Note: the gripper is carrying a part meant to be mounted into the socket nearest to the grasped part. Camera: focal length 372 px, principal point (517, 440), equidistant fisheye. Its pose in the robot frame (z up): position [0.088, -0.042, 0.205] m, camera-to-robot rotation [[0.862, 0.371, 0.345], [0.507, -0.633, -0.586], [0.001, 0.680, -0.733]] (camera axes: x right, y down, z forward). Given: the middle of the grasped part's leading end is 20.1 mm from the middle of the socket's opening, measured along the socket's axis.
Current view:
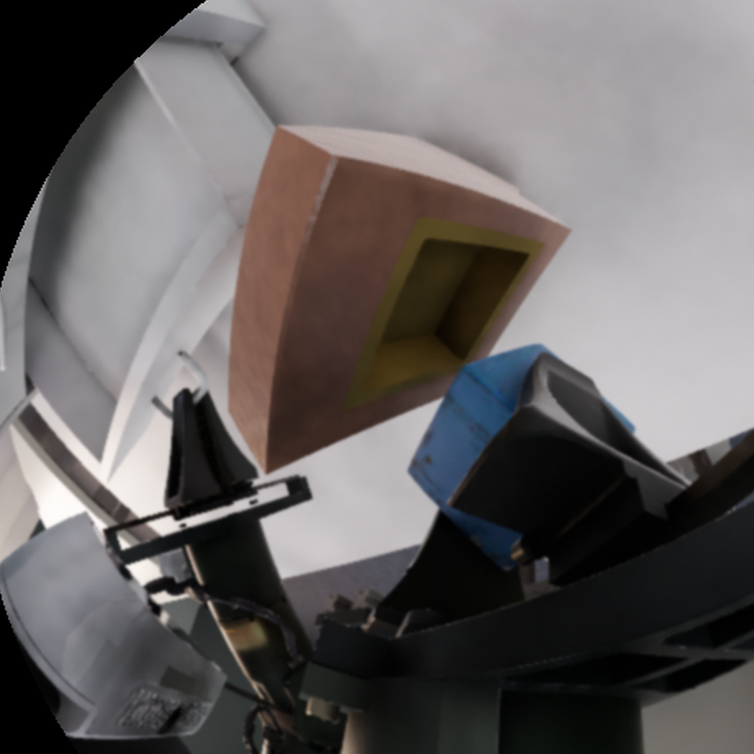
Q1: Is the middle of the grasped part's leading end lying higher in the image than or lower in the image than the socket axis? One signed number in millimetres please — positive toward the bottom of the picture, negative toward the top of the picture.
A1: +15.5

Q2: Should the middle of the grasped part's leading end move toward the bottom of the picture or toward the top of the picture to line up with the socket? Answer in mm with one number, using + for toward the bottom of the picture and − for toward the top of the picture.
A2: -15.5

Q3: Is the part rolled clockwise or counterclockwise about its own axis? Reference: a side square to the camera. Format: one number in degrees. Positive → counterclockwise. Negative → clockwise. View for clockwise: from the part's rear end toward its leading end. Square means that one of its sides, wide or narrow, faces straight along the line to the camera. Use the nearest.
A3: +35

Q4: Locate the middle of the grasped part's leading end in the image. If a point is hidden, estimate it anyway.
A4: (474, 402)

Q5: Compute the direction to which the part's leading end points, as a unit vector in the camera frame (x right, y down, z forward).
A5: [-0.72, -0.68, 0.14]

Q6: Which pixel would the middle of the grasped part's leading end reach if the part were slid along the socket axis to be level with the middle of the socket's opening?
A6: (438, 367)

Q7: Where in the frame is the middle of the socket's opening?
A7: (449, 316)

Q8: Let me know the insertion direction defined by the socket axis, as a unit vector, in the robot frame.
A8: [-0.82, 0.00, -0.57]

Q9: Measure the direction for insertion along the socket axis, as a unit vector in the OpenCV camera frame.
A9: [-0.71, -0.69, 0.13]

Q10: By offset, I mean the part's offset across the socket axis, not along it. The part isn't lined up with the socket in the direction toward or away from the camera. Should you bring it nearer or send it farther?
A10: Nearer

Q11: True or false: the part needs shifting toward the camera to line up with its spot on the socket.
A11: True

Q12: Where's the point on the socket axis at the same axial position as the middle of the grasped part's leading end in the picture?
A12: (492, 354)

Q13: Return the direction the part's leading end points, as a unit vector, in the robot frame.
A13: [-0.83, -0.02, -0.56]

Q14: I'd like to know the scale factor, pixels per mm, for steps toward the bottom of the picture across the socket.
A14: 3.1

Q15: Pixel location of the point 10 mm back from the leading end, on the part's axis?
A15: (494, 421)

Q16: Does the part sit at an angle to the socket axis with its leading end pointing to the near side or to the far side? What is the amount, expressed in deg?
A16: 0°

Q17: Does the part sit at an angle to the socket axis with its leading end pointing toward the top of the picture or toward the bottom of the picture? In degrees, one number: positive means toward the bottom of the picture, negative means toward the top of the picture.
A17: +1

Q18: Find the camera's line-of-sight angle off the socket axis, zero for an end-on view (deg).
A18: 62

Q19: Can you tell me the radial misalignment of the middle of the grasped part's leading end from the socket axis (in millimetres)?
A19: 26.7
